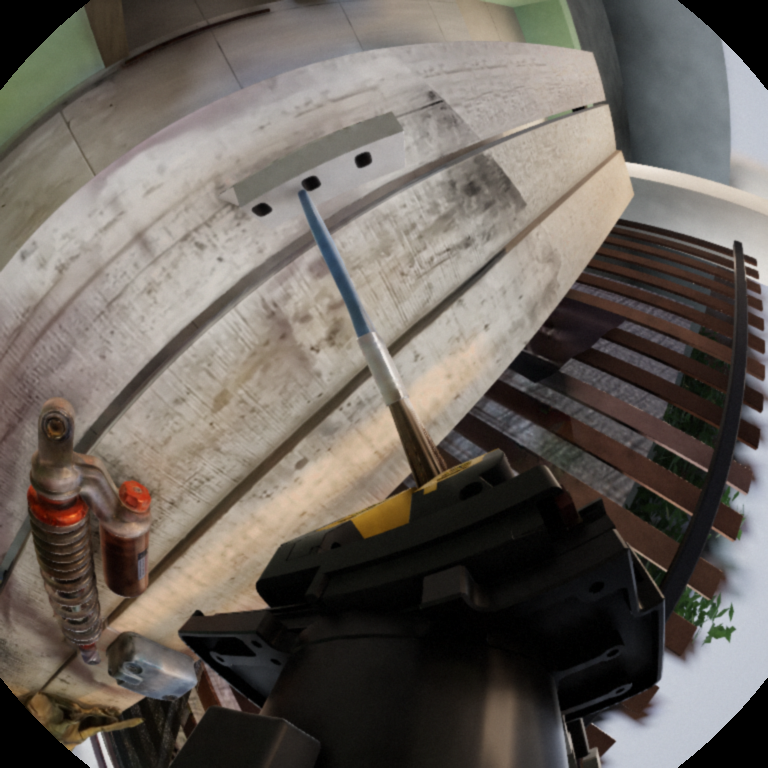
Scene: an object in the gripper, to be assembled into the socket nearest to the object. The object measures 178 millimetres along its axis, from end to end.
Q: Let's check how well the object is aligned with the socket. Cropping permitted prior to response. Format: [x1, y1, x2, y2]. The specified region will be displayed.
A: [260, 140, 360, 240]
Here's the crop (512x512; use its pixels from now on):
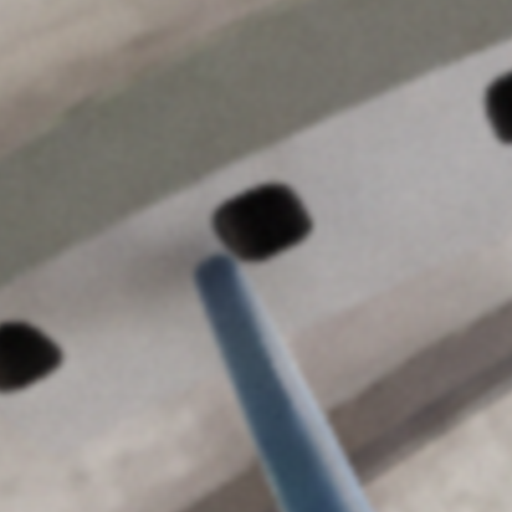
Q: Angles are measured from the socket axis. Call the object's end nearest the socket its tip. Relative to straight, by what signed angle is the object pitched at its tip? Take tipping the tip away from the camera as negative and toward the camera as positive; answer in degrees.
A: -12°
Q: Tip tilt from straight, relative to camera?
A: 12° away from the camera.
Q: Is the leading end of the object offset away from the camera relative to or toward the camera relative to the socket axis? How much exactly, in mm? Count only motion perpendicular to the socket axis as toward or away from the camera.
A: away, 1.5 mm
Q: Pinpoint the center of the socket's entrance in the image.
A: (263, 223)
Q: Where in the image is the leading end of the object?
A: (211, 260)
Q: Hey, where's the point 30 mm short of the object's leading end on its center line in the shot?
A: (294, 438)
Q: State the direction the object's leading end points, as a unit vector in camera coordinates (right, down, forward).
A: [-0.41, -0.90, 0.11]
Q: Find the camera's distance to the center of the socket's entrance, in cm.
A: 21.0 cm
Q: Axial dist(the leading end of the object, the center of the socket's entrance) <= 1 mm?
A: yes
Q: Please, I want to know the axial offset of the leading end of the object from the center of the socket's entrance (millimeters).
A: 0.9 mm
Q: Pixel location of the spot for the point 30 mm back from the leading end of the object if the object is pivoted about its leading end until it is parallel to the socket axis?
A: (300, 465)
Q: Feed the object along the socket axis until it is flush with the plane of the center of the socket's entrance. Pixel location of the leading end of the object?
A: (208, 254)
